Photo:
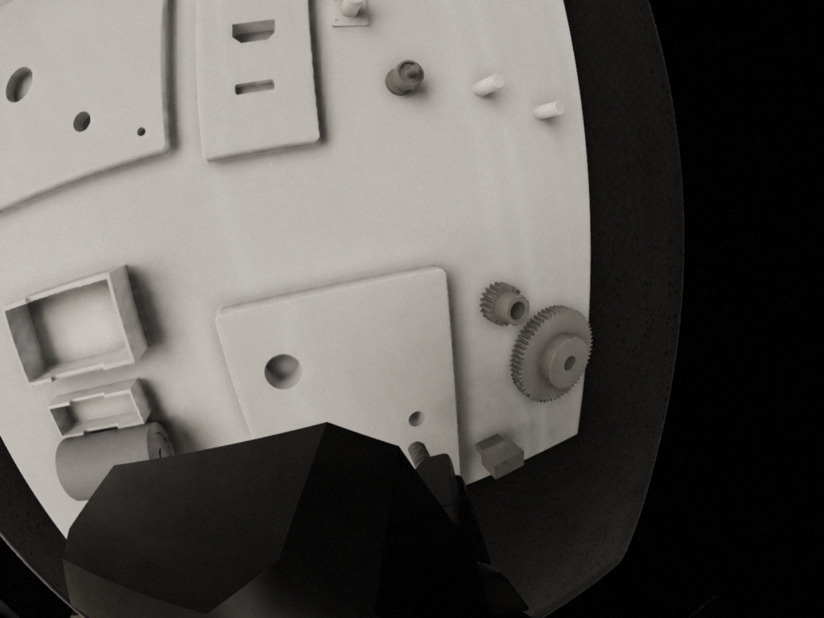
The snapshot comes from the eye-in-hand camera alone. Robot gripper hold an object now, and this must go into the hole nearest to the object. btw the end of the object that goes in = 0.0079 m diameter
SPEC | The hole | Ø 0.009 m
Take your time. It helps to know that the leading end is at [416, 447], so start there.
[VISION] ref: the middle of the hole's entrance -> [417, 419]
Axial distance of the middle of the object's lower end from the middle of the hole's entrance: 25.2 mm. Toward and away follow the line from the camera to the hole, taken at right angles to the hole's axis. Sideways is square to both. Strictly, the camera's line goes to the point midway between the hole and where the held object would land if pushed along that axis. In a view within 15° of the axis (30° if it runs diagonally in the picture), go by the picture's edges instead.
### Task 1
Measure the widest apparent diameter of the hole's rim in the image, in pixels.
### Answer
17
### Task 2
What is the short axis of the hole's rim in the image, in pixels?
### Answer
13
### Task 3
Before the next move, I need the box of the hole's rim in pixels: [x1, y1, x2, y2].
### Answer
[409, 411, 425, 426]
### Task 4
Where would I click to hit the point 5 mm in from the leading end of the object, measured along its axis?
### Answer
[419, 454]
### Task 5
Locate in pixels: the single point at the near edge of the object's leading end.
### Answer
[412, 442]
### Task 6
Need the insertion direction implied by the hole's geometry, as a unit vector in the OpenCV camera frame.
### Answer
[-0.36, -0.25, 0.90]
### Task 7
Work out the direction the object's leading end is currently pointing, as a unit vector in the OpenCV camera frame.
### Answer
[-0.27, -0.29, 0.92]
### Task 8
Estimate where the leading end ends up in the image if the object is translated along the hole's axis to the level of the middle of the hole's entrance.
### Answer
[398, 420]
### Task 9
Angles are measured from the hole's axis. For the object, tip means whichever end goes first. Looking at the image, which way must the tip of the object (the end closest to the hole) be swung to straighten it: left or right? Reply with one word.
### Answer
left
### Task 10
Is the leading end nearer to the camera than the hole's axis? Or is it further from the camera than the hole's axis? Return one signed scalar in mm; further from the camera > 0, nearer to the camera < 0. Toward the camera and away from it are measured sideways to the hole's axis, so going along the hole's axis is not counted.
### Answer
-6.3
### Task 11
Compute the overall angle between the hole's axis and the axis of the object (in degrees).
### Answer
6
